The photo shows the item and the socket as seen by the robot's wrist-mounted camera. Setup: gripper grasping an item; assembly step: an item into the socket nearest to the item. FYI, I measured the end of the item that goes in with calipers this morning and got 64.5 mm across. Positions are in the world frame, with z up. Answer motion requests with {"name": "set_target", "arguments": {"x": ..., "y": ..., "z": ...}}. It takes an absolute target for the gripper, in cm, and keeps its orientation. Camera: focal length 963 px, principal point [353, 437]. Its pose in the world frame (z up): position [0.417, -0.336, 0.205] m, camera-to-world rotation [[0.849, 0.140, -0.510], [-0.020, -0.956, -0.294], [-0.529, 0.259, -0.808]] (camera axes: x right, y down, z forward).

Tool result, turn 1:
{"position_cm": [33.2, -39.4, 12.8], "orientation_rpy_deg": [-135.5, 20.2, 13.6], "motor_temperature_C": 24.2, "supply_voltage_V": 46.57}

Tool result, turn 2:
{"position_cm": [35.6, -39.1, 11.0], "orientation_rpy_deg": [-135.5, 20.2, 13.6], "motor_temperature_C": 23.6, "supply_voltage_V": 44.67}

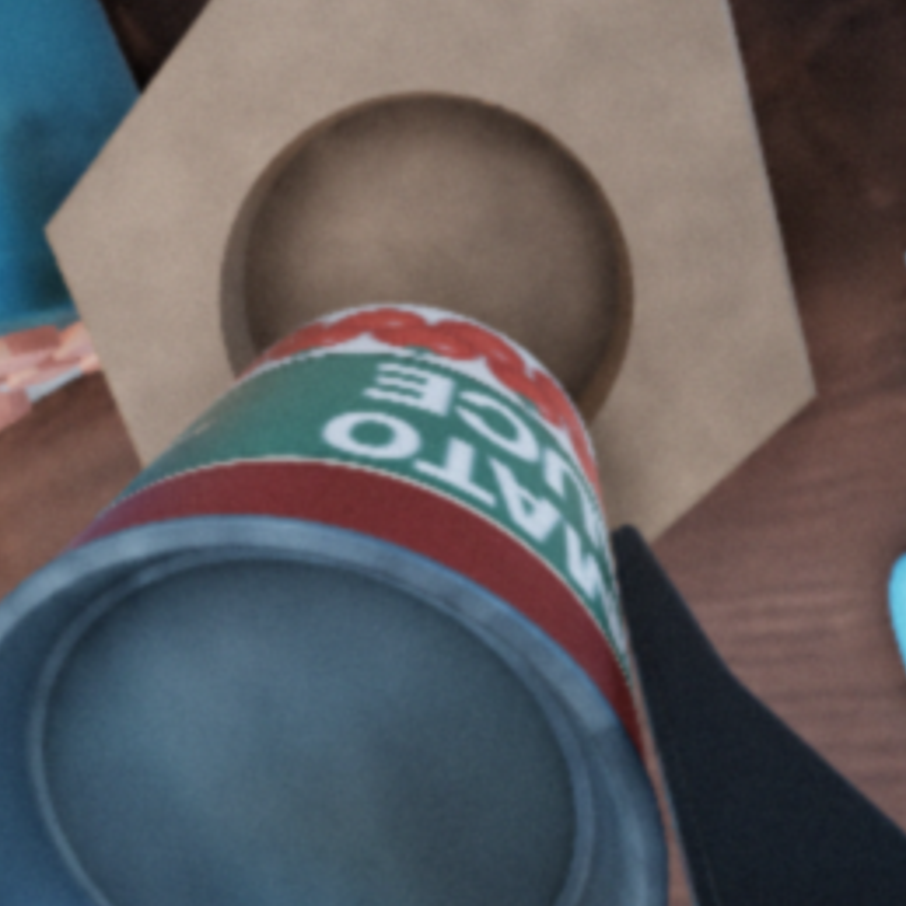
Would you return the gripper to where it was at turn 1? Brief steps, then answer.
Now at [35.6, -39.1, 11.0]
Move by [-2.4, -0.3, 1.8]
x: 35.6 - 2.4 = 33.2
y: -39.1 - 0.3 = -39.4
z: 11.0 + 1.8 = 12.8
=> {"name": "set_target", "arguments": {"x": 33.2, "y": -39.4, "z": 12.8}}
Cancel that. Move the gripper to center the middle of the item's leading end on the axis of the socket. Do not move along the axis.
{"name": "set_target", "arguments": {"x": 35.9, "y": -36.1, "z": 10.9}}
